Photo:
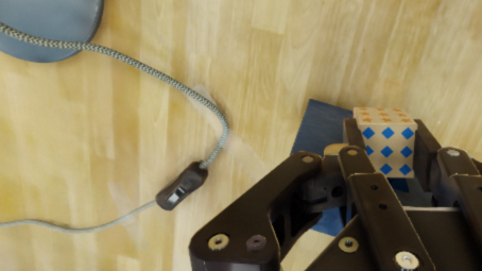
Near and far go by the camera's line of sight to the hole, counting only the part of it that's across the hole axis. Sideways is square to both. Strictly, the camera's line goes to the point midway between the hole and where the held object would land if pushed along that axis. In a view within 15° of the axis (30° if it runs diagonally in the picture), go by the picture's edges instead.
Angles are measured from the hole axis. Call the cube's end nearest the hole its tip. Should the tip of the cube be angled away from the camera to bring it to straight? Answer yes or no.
yes
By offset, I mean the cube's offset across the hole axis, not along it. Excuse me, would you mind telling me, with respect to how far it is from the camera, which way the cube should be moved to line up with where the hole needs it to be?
Farther from the camera
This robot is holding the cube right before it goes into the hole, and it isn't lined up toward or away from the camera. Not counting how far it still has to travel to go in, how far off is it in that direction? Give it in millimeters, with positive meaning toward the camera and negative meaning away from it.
+6 mm
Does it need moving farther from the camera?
Yes.
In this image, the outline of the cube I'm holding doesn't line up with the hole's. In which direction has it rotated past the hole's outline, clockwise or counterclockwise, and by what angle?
Counterclockwise, 4°.
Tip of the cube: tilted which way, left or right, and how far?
16° to the right
